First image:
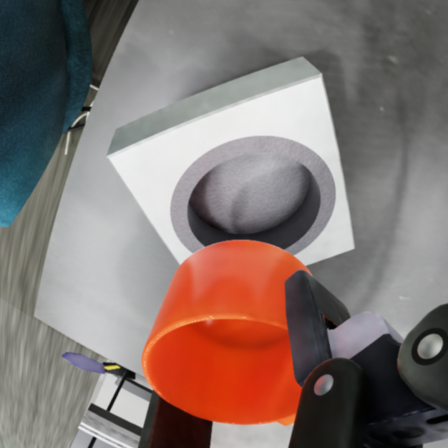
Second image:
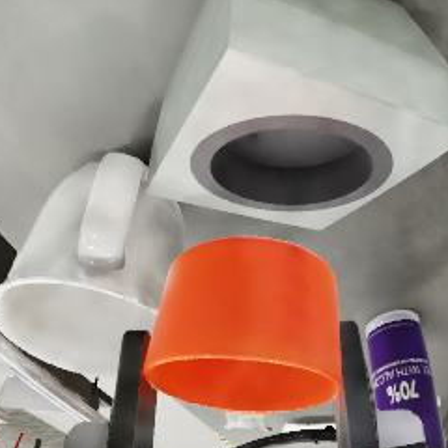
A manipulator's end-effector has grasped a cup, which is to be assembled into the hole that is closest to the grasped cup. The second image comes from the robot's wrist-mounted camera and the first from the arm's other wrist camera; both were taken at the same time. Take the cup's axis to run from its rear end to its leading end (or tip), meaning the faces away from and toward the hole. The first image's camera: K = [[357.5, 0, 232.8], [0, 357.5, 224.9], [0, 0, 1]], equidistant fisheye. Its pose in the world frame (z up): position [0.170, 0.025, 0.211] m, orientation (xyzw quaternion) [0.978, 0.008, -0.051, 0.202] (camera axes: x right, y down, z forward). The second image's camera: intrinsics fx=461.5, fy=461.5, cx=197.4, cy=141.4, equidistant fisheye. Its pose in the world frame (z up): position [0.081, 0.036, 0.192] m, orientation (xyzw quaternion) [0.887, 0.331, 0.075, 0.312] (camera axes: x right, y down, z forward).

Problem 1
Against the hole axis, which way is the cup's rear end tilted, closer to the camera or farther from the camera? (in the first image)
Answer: closer

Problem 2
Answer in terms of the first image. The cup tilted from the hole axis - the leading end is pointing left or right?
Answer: right

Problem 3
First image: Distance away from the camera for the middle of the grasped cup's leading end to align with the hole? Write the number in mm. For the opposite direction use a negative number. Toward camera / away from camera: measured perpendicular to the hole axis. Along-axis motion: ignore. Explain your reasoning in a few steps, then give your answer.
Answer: The first image: leading end at (244, 297), hole at (255, 211)
The second image: leading end at (252, 279), hole at (291, 172)
Let g be the gap along the axis, d the offset away from the first image's camera, and s the offset to the right in the first image
s ≈ -11.0 mm
In the first image it looks 27.6 mm out along the axis: 0.65 g + 0.76 d + 0.04 s = 27.6
In the second image it looks 32.5 mm out along the axis: 0.89 g + 0.37 d + 0.28 s = 32.5
Solving: g = 38.2 mm, d = 4.2 mm
=> -4.2
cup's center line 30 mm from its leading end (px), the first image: (237, 367)
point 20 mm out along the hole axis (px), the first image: (264, 245)
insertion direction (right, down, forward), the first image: [-0.12, -0.66, 0.75]
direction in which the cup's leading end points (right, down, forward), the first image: [0.08, -0.51, 0.86]
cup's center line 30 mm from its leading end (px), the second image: (243, 372)
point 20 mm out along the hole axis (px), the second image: (290, 227)
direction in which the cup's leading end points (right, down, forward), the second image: [0.14, -0.69, 0.71]
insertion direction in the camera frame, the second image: [0.10, -0.86, 0.51]
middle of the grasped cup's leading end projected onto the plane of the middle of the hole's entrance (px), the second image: (258, 168)
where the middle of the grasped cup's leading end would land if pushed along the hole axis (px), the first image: (231, 224)
